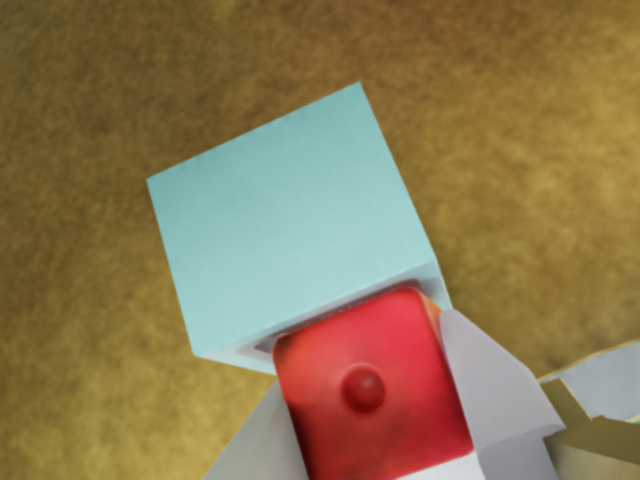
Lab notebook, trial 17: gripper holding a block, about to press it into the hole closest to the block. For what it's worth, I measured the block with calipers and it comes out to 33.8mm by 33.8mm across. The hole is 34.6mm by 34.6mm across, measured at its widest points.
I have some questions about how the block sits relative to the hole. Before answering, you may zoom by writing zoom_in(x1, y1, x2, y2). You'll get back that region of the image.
zoom_in(180, 160, 500, 480)
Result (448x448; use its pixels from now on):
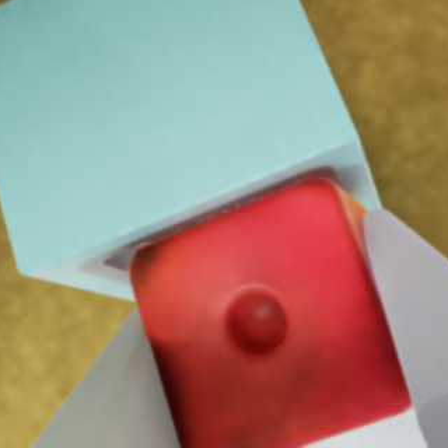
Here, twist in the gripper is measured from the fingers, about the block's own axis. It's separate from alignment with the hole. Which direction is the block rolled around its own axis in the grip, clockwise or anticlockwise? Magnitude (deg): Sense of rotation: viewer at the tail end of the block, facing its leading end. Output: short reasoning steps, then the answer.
Across its leading end, its midline runs from (160, 260) to (345, 186)
Square in the fingers, that would run from (157, 260) to (347, 187)
So it's rolled about 5° anticlockwise
So: 5° anticlockwise
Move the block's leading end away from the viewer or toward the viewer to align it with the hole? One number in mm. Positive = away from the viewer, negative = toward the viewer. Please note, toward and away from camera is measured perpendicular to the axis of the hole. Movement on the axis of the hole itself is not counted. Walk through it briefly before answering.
Leading end at (250, 224), hole at (227, 236)
Gap along the axis ≈ 0.5 mm
Pushed straight in, it lands at (249, 221)
Its miss has a component of 6.1 px toward the viewer
Scale that way ≈ 1.32 px/mm
Offset = 6.1 / 1.32 = 4.6 mm
So: 4.6
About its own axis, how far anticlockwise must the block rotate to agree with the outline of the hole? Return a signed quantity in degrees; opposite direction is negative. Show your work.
Across its leading end, its midline runs from (160, 260) to (345, 186)
Matched to the hole, that would run from (157, 259) to (347, 187)
So it's rolled about 6° anticlockwise
So: -6
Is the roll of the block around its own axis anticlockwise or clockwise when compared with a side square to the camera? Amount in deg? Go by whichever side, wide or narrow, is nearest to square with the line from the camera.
14° anticlockwise
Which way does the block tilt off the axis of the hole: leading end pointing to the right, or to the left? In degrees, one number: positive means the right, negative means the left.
1
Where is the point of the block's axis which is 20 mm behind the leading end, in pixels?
(292, 346)
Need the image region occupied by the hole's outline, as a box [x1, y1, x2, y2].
[97, 175, 335, 283]
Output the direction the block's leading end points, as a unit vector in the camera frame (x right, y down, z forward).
[-0.30, -0.89, 0.35]
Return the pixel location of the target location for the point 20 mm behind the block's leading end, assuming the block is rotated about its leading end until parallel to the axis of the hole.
(295, 345)
